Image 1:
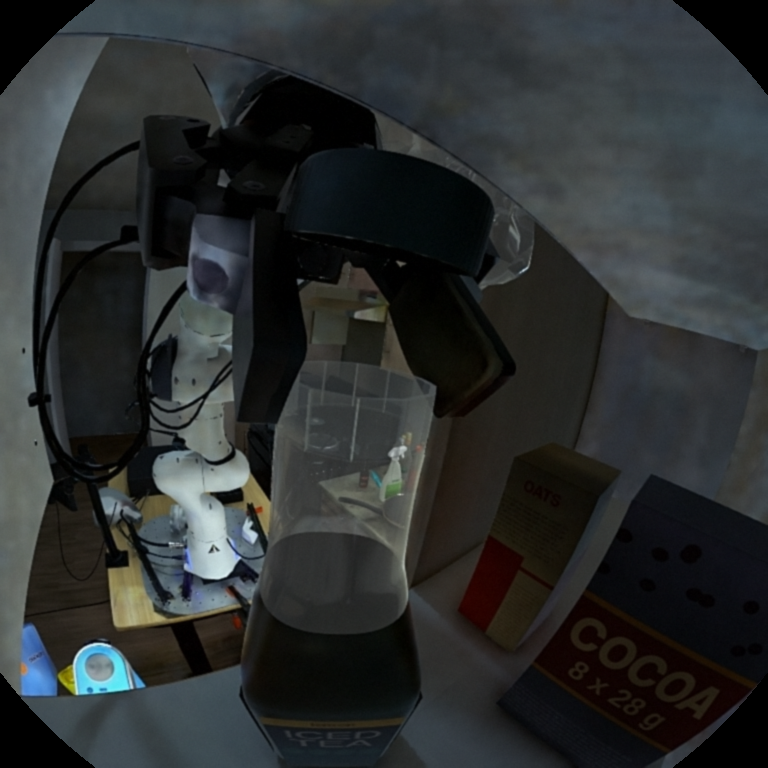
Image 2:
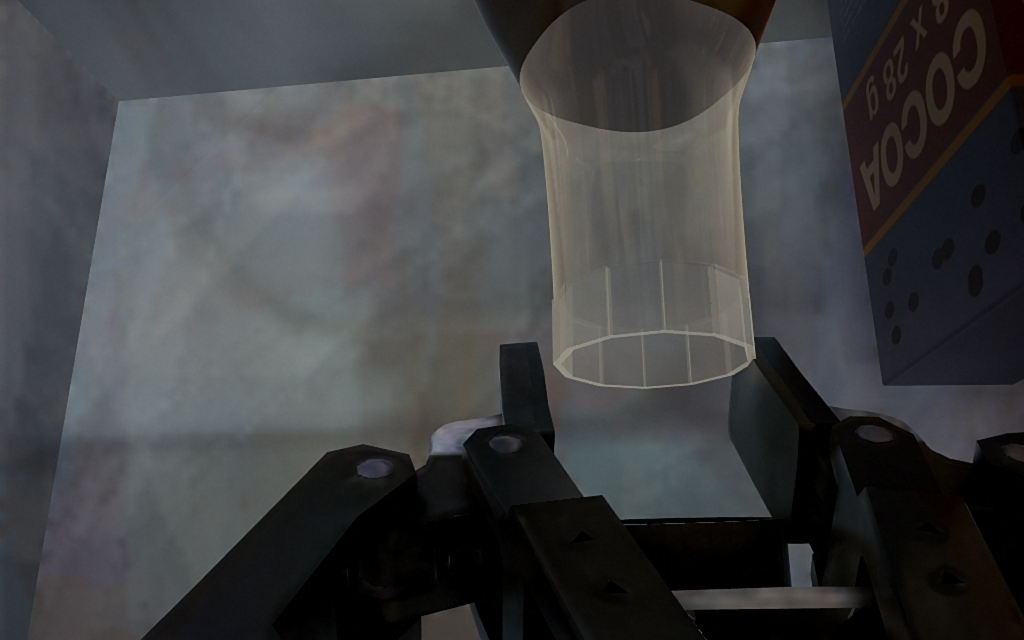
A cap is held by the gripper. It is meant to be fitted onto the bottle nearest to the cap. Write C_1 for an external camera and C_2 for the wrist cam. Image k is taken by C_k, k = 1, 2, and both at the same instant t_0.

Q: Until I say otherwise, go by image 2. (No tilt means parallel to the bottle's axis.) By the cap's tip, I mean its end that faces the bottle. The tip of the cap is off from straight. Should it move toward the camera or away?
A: away
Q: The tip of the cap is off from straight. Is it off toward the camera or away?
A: toward
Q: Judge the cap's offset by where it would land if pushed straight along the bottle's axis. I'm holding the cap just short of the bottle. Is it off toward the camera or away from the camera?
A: It's off away from the camera.
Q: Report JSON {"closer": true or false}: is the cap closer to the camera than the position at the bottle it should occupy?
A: {"closer": false}
